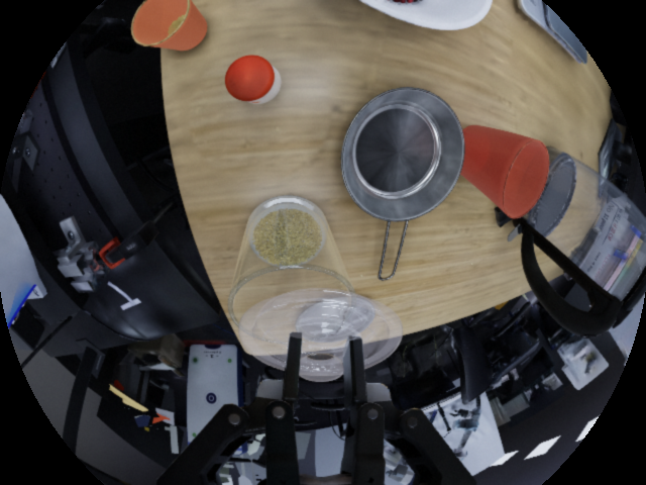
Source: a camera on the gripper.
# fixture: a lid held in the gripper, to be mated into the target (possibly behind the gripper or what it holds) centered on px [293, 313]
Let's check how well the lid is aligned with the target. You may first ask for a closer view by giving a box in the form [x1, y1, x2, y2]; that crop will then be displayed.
[170, 175, 480, 485]
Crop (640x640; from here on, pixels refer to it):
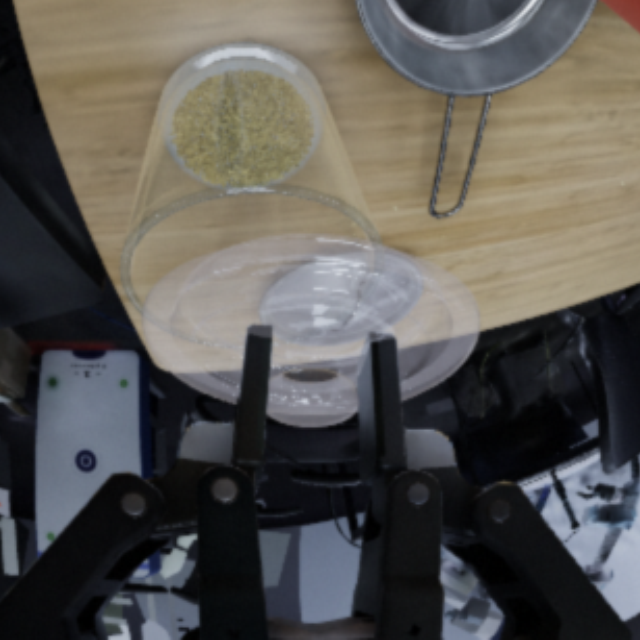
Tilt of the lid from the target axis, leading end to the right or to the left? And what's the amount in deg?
right, 9°
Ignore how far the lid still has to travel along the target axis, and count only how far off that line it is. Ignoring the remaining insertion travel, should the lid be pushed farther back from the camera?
Yes.
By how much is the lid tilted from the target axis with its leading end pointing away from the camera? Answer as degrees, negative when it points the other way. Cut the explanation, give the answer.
0
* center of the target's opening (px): (254, 286)
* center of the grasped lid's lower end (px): (311, 316)
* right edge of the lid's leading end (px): (439, 311)
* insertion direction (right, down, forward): [-0.16, -0.59, 0.79]
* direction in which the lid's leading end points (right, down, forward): [0.00, -0.59, 0.80]
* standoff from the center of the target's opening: 18 mm
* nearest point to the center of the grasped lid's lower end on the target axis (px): (258, 333)
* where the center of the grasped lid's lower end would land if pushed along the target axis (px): (302, 269)
